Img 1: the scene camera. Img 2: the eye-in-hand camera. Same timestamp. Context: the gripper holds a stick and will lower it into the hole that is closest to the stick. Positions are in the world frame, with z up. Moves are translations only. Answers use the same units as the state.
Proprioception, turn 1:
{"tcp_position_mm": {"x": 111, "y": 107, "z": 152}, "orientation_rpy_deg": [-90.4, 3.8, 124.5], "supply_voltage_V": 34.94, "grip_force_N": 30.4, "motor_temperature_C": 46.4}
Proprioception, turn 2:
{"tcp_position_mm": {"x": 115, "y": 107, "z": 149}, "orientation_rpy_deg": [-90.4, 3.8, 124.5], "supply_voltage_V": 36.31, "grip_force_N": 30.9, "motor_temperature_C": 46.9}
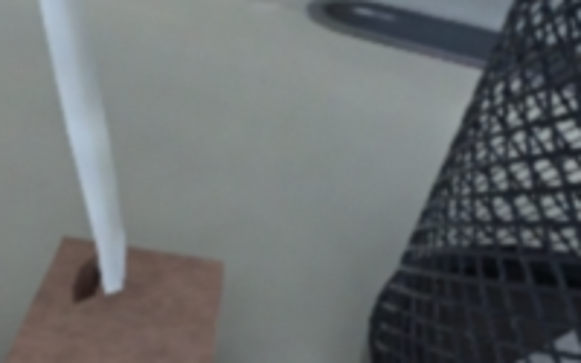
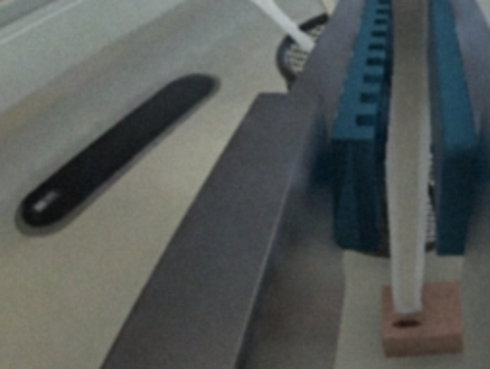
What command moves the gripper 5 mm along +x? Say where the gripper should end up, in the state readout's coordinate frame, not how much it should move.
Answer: {"x": 120, "y": 107, "z": 149}
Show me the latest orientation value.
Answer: [-90.4, 3.8, 124.5]
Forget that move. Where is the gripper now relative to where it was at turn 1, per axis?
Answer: {"x": 4, "y": 0, "z": -3}
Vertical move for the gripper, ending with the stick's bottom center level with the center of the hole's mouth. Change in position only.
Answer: {"x": 0, "y": 0, "z": -2}
